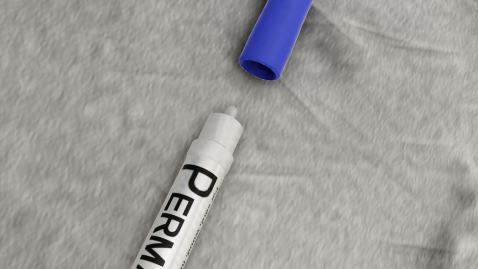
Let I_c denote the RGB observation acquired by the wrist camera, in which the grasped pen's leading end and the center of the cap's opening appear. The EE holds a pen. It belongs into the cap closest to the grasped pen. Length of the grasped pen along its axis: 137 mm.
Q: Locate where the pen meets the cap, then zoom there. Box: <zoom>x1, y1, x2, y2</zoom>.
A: <zoom>80, 0, 320, 240</zoom>
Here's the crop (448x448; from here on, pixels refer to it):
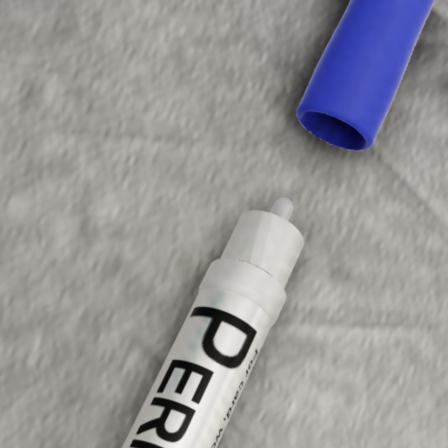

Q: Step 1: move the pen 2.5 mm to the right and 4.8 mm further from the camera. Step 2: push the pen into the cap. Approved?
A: No. Swing the pen's rear end 15.1° further from the camera, pivoting on its leading end. Then make that move, and guide it straight in.

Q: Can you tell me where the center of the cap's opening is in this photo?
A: (333, 130)

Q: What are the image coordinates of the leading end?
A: (287, 199)

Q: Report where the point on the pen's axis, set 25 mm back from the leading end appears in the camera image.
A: (235, 308)

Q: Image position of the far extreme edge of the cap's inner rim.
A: (327, 142)

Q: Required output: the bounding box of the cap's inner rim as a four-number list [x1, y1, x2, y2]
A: [300, 111, 366, 149]

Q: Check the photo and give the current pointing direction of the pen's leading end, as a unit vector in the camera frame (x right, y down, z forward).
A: [0.36, -0.80, 0.48]

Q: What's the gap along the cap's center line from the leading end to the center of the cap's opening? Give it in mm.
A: 18.2 mm

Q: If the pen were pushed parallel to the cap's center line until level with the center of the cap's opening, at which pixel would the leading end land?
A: (325, 117)

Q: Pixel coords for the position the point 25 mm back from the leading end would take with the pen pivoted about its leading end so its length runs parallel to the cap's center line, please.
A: (232, 318)
